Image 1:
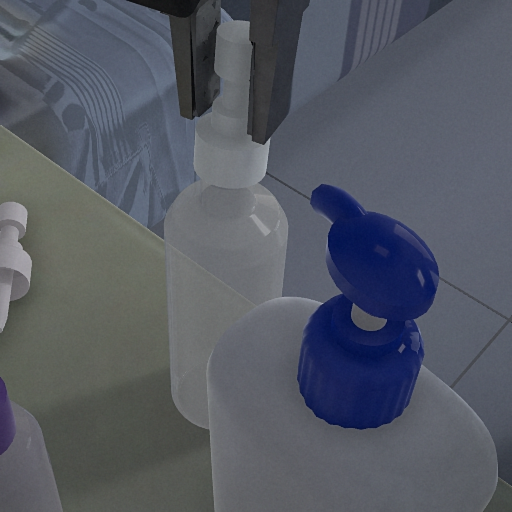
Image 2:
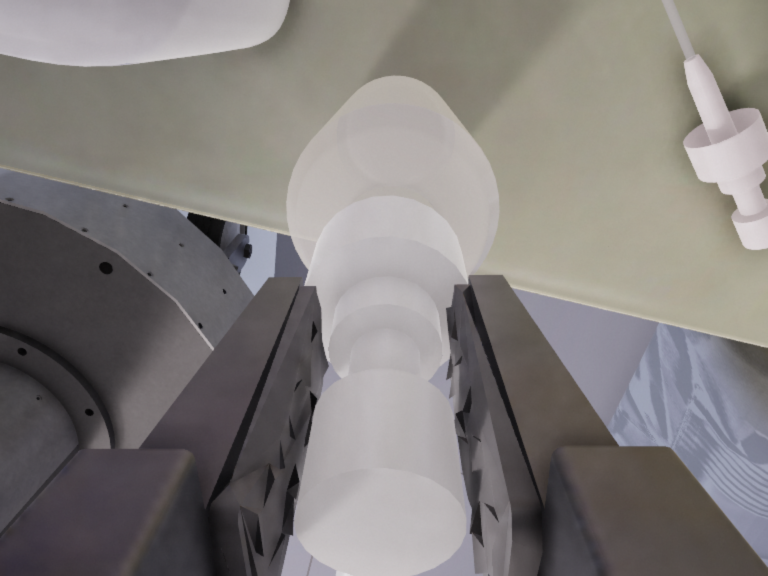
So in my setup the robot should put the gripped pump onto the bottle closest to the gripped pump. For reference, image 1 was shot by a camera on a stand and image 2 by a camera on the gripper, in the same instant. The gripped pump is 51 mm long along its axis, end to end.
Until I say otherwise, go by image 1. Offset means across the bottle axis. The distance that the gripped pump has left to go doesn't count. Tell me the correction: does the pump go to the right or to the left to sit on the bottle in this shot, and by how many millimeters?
To the left, 0.6 millimeters

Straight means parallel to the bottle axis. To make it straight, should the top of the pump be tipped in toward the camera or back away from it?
It should be tipped 8 degrees in toward the camera.

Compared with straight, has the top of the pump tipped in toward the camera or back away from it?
It has tipped 8 degrees back away from the camera.

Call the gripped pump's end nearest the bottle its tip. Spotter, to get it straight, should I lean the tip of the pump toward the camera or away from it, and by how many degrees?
Away from the camera, 8°

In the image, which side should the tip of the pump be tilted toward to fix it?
Right

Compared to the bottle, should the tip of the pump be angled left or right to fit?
Right.
